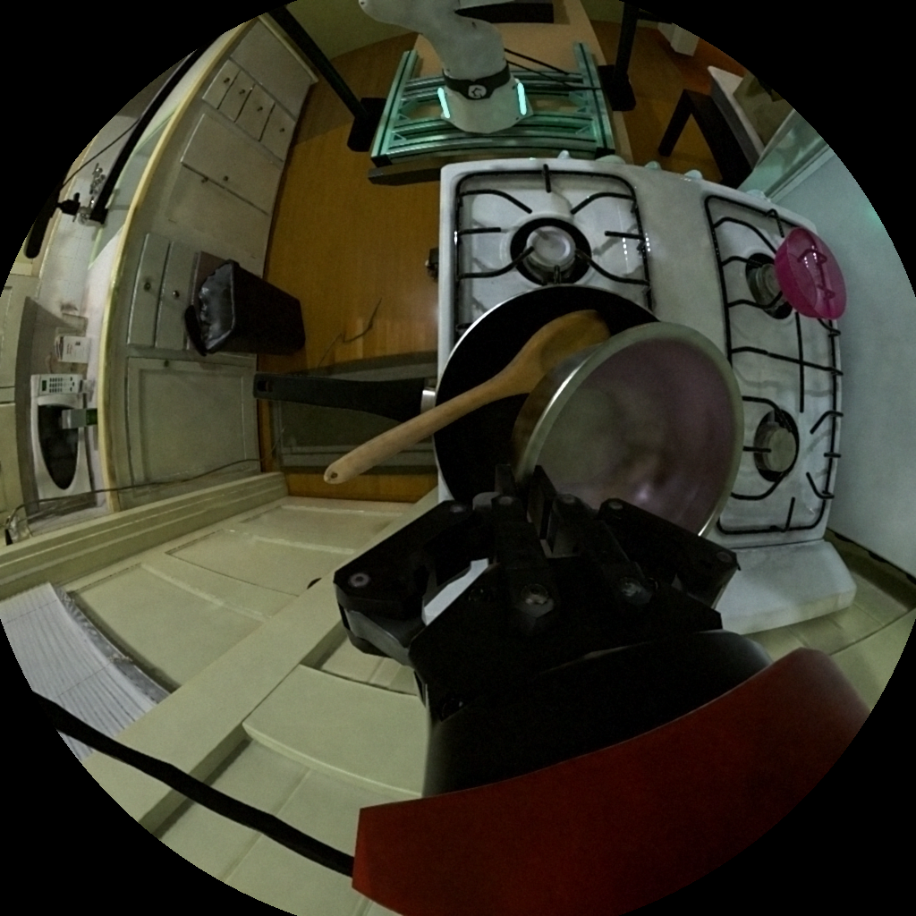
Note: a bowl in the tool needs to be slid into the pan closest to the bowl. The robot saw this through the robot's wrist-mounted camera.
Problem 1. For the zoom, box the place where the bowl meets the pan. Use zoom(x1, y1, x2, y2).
zoom(380, 220, 840, 680)
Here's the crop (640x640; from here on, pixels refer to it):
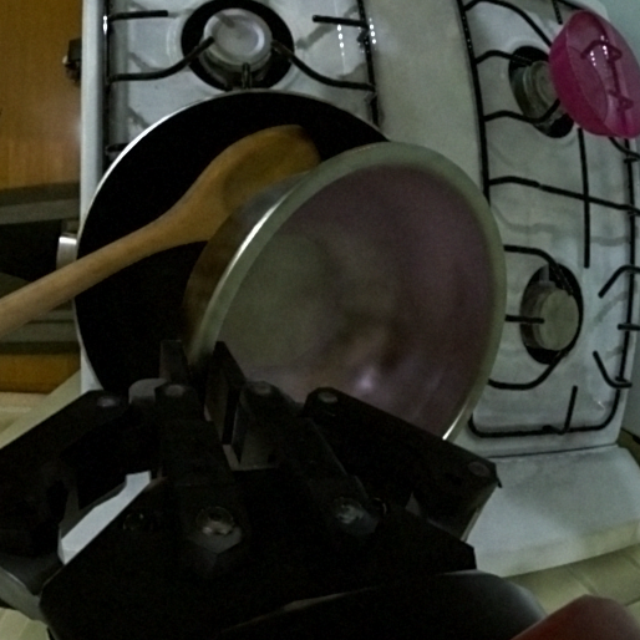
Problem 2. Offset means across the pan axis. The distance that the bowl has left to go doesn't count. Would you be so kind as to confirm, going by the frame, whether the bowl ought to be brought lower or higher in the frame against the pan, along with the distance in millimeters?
Higher, 4.0 mm
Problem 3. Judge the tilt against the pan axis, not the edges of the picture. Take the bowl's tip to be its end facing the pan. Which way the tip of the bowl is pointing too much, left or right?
It points too much to the left.
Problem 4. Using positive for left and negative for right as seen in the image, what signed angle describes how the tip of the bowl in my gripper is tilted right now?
21.9°
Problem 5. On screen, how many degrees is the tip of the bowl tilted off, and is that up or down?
11.6°, up
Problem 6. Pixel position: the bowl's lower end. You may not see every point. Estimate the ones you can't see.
x=280, y=302
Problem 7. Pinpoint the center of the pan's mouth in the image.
x=276, y=291
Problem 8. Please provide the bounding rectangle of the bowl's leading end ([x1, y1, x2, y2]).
[209, 224, 342, 374]
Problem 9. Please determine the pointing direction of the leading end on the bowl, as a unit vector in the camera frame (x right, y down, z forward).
[-0.18, -0.35, 0.92]
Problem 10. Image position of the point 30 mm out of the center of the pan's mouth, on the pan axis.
x=284, y=294
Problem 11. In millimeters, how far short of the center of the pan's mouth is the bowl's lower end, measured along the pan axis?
Unclear from nearly end-on: about 19 to 50 mm. A side view would help.
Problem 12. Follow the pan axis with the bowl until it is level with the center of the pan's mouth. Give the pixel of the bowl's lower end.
x=272, y=297
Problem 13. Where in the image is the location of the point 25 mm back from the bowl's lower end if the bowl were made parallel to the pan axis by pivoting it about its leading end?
x=288, y=307
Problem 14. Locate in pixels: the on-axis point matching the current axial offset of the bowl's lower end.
x=285, y=295
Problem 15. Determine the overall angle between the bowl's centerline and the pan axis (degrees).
25.1
